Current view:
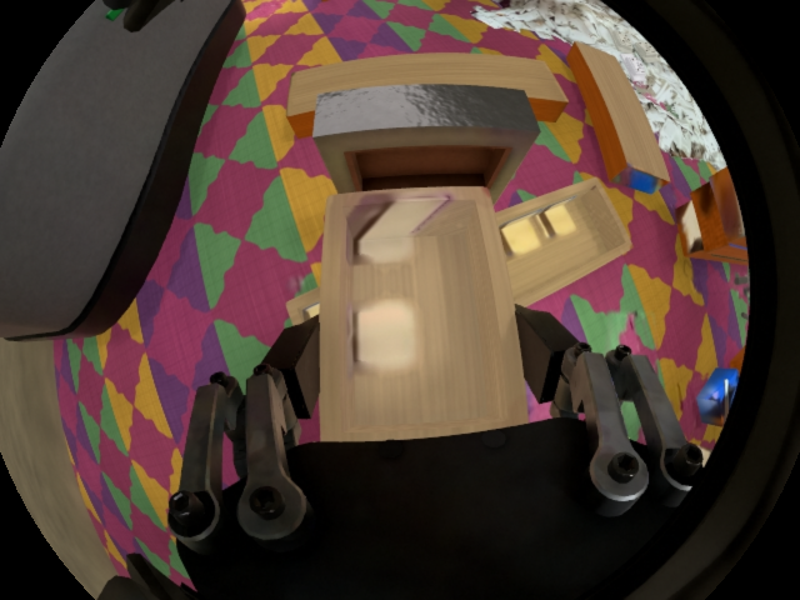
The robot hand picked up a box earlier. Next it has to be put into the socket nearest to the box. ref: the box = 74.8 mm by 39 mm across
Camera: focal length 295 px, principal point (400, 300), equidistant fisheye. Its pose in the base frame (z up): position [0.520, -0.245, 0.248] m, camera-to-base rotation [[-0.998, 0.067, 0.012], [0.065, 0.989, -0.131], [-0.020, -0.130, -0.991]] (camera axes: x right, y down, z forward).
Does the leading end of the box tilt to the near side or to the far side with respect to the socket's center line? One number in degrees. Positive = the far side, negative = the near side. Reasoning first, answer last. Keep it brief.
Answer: If it were straight, the box would be seen about 66° from end-on
It's seen about 54° from end-on
Its back end leans 66 - 54 = 12° to the near side, so its leading end points to the far side
Final answer: 12
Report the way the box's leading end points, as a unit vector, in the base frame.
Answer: [-0.01, -0.98, -0.19]
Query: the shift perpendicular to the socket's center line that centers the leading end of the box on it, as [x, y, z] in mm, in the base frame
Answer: [-12.9, 0.0, -4.6]
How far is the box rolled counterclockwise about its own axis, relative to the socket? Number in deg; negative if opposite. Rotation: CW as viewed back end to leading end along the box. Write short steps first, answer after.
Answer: Across its leading end, its midline runs from (336, 218) to (479, 210)
Matched to the socket, that would run from (336, 218) to (479, 210)
So it's rolled about 0°
Final answer: 0
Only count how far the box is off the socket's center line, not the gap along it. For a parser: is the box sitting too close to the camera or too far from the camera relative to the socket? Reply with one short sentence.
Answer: It is too close to the camera.
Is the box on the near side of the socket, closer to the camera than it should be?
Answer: Yes
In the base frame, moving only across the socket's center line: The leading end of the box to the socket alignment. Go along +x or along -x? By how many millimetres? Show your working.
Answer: Move right ≈ 12.4 mm, along [-1.00, 0.00, 0.09]
Move to the far side ≈ 5.7 mm, along [-0.09, 0.00, -1.00]
x: 12.4 × -1.0 + 5.7 × -0.09 = -12.9 mm
Final answer: 12.9 mm -x
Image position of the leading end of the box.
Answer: (408, 212)
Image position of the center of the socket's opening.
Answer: (427, 170)
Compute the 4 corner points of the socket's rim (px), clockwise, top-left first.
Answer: (350, 153), (506, 148), (486, 187), (362, 193)
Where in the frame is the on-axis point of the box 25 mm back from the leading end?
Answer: (411, 255)
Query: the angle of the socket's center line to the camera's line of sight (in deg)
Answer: 58
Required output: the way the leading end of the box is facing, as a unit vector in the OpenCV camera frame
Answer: [-0.05, -0.95, 0.32]
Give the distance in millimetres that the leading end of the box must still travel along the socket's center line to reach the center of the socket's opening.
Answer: 27.9 mm
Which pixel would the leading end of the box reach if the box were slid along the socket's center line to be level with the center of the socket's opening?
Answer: (404, 167)
